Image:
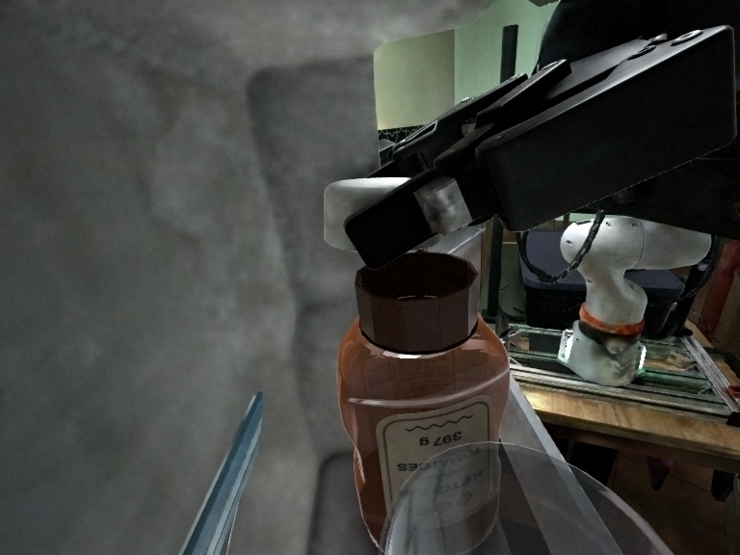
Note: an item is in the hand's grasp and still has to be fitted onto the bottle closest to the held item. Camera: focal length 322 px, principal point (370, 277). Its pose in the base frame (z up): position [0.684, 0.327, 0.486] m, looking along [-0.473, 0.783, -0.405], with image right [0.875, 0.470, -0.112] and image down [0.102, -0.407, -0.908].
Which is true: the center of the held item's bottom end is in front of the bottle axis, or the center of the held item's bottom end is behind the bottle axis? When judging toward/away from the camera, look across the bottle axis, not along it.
Behind

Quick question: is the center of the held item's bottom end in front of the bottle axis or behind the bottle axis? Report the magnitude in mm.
26.1 mm behind
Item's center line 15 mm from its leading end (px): (383, 203)

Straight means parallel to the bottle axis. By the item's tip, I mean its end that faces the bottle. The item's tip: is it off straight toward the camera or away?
Toward, by 3°.

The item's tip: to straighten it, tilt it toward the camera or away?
Away, by 3°.
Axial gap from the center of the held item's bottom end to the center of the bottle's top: 7.8 mm

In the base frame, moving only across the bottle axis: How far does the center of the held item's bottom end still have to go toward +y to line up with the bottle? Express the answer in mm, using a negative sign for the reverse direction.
-18.5

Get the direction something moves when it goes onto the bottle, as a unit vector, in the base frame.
[0.00, 0.00, -1.00]
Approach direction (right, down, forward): [0.11, 0.91, 0.40]
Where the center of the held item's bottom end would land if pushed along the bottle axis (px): (384, 252)

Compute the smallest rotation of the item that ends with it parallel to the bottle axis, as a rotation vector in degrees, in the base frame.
[5, -3, 0]
